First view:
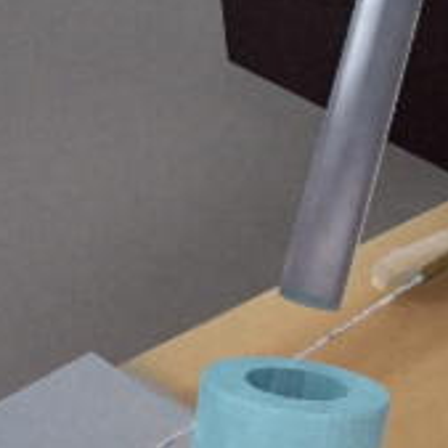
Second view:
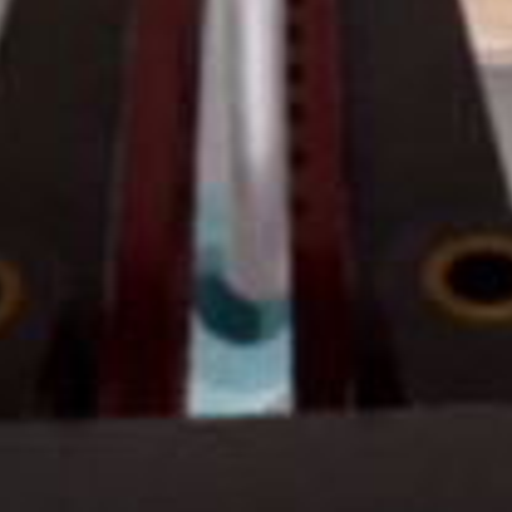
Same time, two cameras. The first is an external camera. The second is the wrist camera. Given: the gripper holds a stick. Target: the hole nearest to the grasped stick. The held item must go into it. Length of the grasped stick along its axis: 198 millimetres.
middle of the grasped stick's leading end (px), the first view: (309, 301)
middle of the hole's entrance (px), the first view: (297, 383)
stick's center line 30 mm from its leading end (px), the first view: (378, 41)
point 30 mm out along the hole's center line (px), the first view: (337, 103)
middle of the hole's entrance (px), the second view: (244, 285)
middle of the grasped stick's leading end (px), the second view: (260, 269)
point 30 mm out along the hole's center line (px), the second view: (295, 222)
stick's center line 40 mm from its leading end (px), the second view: (252, 11)
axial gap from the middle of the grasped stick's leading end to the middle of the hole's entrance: 9.1 mm
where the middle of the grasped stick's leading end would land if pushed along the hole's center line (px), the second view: (246, 287)
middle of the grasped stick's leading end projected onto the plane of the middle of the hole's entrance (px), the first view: (297, 384)

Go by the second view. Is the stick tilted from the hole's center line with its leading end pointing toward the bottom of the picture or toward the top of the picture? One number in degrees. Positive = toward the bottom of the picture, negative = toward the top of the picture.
21

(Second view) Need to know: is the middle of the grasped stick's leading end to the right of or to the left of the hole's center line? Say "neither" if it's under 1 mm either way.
neither

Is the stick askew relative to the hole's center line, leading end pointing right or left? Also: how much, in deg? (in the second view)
right, 10°

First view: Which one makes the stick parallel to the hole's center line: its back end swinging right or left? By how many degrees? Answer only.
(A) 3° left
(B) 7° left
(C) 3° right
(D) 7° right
B

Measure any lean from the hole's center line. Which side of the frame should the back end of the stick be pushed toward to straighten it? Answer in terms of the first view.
Left
